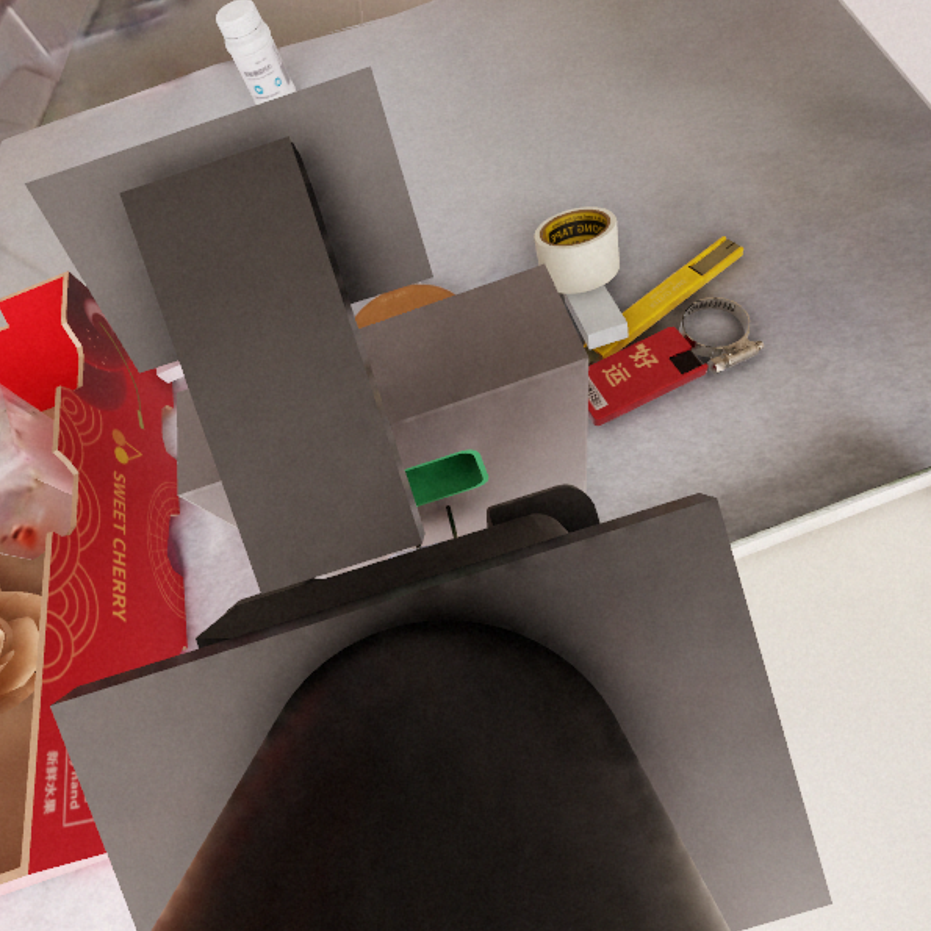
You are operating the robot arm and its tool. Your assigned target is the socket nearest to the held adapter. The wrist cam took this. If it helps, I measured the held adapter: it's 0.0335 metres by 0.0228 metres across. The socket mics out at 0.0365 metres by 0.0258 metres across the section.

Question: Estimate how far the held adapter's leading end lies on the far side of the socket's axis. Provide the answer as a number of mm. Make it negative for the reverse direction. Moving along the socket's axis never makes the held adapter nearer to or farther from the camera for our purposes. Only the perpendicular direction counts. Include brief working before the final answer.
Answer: Leading end at (430, 513), socket at (424, 485)
Gap along the axis ≈ 0.7 mm
Pushed straight in, it lands at (430, 511)
Its miss has a component of 26.5 px away from the camera
Scale that way ≈ 1.23 px/mm
Offset = 26.5 / 1.23 = 21.5 mm
Final answer: +21.5

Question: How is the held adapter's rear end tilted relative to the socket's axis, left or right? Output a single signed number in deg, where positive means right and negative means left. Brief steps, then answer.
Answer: Leading end at (430, 513)
10 mm back along its center line: (436, 539)
If it were straight, that would be at (437, 539)
The difference has a component of 0.4 px left
At about 2.92 px/mm, that's 0.4 / 2.92 = 0.1 mm
Its rear end leans asin(0.1 / 10) = 1° that way, so its leading end points right
Final answer: -1

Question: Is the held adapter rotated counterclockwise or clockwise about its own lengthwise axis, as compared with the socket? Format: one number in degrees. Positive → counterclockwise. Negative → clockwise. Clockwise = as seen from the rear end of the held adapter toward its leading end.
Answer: -8

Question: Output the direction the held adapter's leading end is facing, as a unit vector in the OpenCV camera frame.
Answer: [-0.23, -0.85, 0.47]

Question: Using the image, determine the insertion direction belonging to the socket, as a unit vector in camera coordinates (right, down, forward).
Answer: [-0.24, -0.85, 0.47]

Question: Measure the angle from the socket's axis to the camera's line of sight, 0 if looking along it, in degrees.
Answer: 64
